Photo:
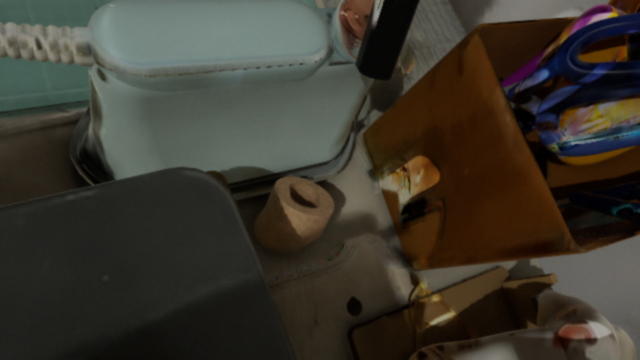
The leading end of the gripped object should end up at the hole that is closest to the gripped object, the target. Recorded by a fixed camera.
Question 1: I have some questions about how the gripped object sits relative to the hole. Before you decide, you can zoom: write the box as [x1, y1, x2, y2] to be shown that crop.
[220, 0, 550, 330]
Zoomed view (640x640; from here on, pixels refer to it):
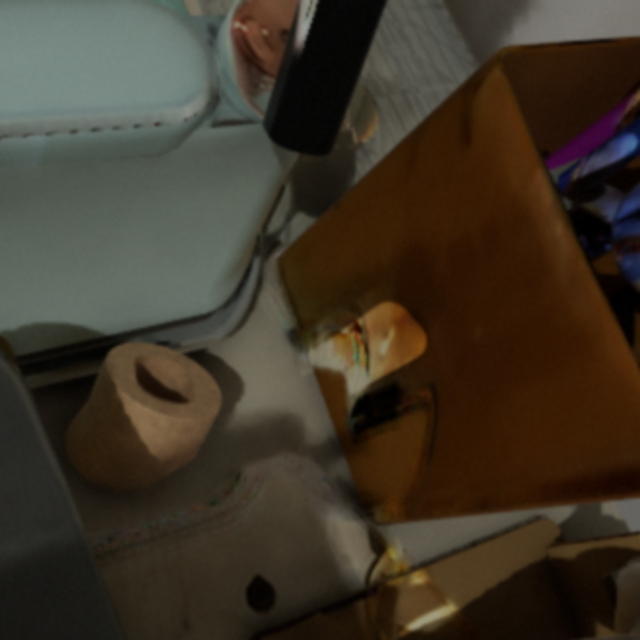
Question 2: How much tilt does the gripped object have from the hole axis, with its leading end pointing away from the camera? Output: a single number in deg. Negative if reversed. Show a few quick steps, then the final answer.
If it were straight, the gripped object would be seen about 79° from end-on
It's seen about 74° from end-on
Its tail end leans 79 - 74 = 5° closer to the camera, so its leading end points farther from the camera
Answer: 5
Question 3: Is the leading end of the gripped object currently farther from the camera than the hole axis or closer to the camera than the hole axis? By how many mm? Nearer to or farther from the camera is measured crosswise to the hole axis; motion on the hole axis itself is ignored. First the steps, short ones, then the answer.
Leading end at (296, 140), hole at (164, 378)
Gap along the axis ≈ 80.2 mm
Pushed straight in, it lands at (178, 392)
Its miss has a component of 7.3 px closer to the camera
Scale that way ≈ 1.74 px/mm
Offset = 7.3 / 1.74 = 4.2 mm
Answer: Closer, 4.2 mm
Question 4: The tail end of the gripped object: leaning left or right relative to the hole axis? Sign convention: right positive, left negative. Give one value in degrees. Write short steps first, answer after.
Leading end at (296, 140)
20 mm back along its center line: (323, 57)
If it were straight, that would be at (333, 60)
The difference has a component of 10.7 px left
At about 4.3 px/mm, that's 10.7 / 4.3 = 2.5 mm
Its tail end leans asin(2.5 / 20) = 7° that way, so its leading end points right
Answer: -7
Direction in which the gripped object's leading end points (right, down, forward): [-0.24, 0.80, 0.54]
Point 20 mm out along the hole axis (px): (189, 324)
